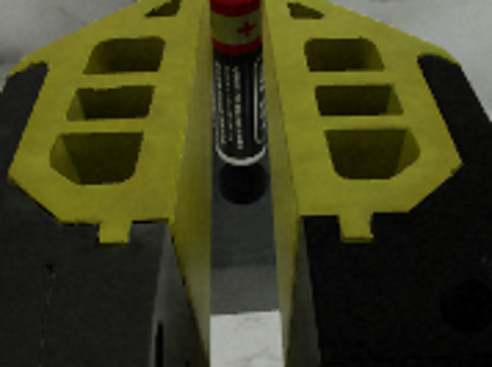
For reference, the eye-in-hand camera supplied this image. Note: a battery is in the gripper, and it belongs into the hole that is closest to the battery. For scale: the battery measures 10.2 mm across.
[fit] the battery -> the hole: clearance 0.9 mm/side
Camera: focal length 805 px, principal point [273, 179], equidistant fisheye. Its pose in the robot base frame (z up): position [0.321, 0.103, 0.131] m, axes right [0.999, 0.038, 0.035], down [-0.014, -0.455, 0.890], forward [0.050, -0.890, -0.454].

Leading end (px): [241, 148]
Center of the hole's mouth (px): [242, 181]
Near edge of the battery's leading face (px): [243, 168]
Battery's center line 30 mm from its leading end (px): [236, 43]
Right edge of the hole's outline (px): [268, 179]
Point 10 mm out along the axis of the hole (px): [241, 160]
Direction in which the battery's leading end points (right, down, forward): [0.00, 0.60, 0.80]
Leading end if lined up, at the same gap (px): [239, 140]
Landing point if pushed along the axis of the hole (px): [244, 188]
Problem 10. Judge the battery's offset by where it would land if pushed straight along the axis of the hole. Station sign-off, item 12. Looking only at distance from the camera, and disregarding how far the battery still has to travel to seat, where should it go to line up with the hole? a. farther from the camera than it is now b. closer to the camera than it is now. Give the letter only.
a
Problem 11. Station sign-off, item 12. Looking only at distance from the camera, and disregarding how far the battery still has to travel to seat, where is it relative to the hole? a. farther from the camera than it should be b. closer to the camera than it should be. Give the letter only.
b
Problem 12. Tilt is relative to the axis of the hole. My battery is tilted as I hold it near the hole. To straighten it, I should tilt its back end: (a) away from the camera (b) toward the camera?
b
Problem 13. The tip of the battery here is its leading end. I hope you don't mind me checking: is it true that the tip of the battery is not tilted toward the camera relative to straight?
No
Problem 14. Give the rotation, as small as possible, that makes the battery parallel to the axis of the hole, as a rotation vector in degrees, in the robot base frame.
[10, 0, 0]
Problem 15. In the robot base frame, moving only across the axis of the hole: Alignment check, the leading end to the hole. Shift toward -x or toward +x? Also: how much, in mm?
0 mm
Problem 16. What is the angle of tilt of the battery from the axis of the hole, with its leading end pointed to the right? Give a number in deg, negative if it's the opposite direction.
-1
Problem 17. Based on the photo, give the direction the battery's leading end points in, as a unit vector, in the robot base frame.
[0.03, -0.98, 0.18]
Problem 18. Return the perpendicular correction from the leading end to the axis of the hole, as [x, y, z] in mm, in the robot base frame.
[-0.4, 0.0, -1.9]
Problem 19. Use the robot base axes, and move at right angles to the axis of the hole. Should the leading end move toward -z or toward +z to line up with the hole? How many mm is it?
-z, 2 mm
